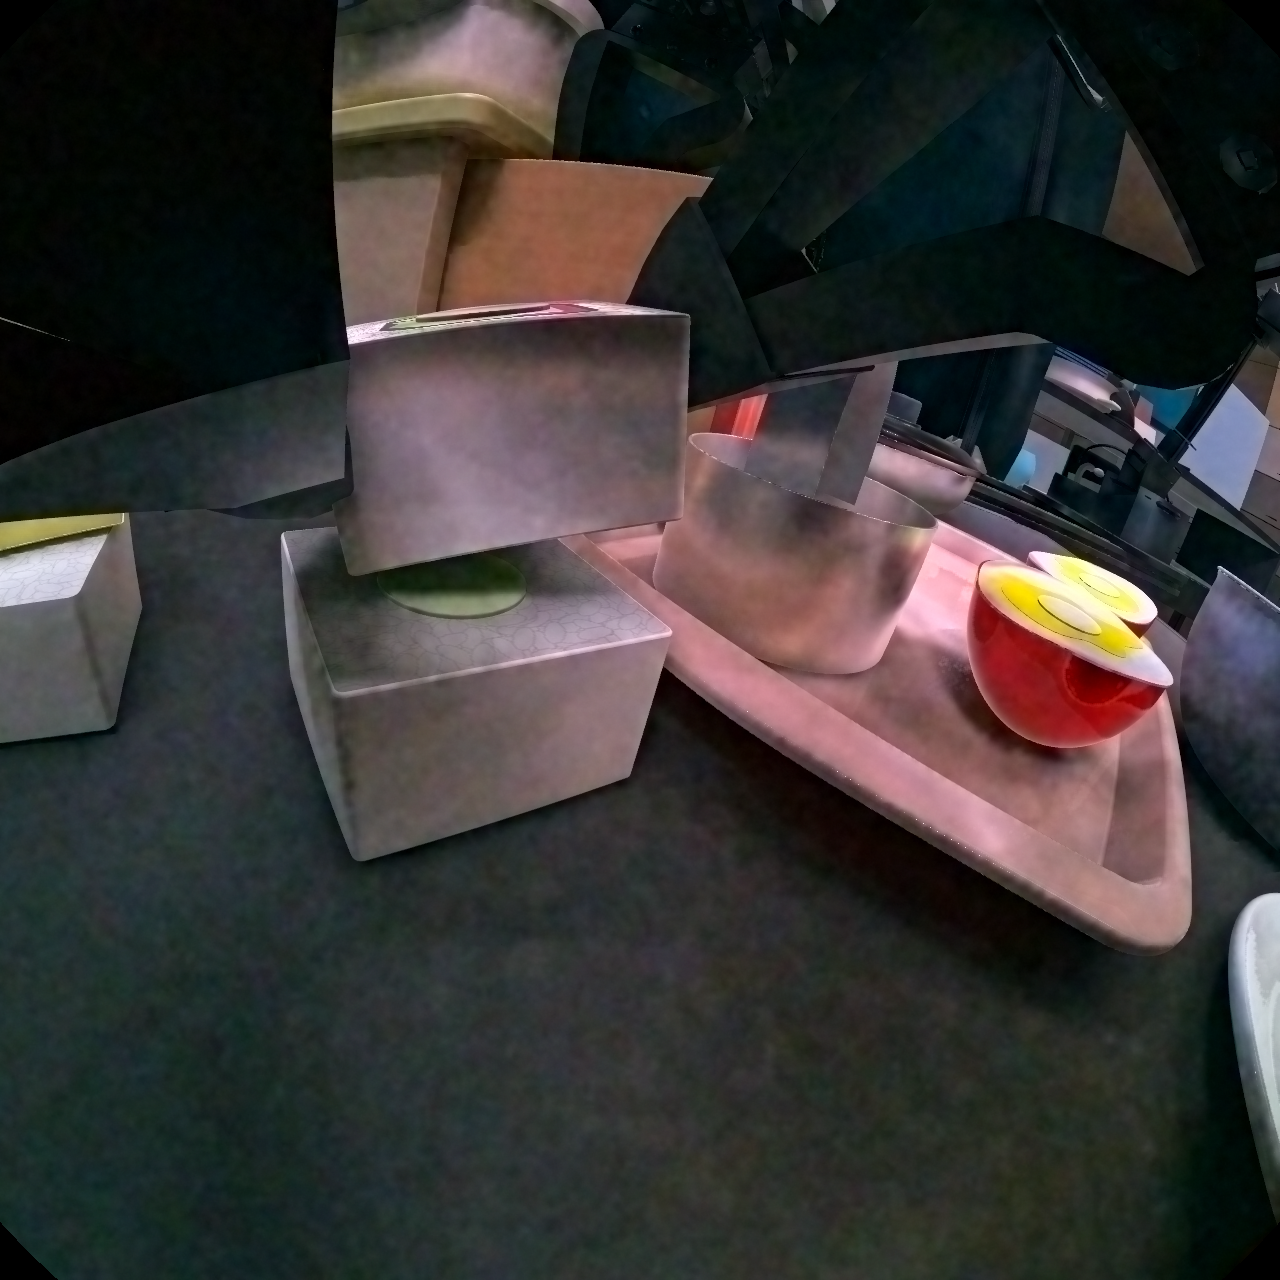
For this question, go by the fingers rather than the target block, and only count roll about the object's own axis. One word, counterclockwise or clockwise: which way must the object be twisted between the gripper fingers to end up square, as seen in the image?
counterclockwise
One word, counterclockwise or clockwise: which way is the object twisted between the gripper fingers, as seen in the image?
clockwise
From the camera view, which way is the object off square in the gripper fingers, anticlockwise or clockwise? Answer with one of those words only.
clockwise
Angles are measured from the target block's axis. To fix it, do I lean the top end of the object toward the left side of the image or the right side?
Right side
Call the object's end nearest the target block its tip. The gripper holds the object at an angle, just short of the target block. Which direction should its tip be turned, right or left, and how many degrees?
Left, 13 degrees
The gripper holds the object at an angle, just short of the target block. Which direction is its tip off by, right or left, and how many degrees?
Right, 13 degrees
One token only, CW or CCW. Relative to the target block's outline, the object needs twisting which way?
CCW
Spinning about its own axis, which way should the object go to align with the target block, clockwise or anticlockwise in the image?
It should go anticlockwise.
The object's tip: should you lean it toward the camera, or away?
toward
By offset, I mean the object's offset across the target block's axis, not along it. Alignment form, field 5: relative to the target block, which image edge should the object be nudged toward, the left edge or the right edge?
Left edge
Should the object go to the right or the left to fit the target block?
It should go to the left.
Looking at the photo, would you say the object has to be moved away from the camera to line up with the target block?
No
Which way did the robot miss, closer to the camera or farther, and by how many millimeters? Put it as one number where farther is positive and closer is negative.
+12.0 mm
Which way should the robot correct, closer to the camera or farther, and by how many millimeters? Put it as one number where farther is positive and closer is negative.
-12.0 mm
